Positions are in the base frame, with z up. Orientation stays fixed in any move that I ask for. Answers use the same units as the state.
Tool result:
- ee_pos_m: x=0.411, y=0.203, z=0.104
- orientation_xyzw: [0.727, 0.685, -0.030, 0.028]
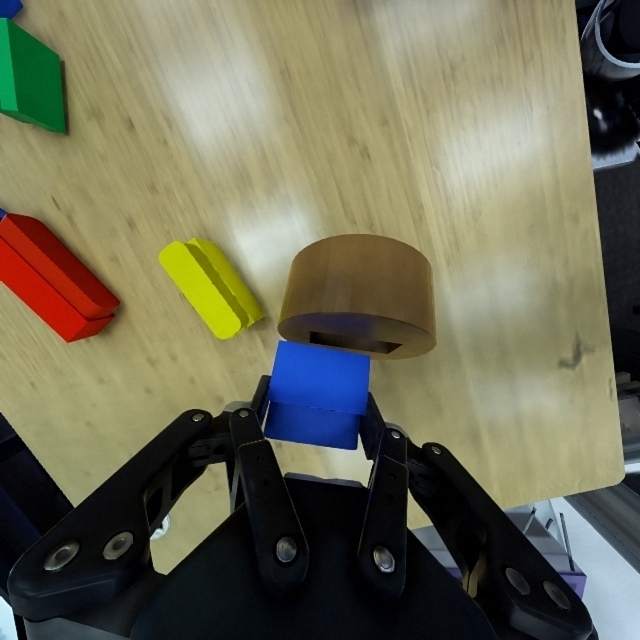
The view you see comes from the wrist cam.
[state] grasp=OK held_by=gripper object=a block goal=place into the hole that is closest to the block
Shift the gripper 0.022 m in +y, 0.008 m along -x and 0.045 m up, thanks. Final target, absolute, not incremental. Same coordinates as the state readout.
x=0.403, y=0.225, z=0.149
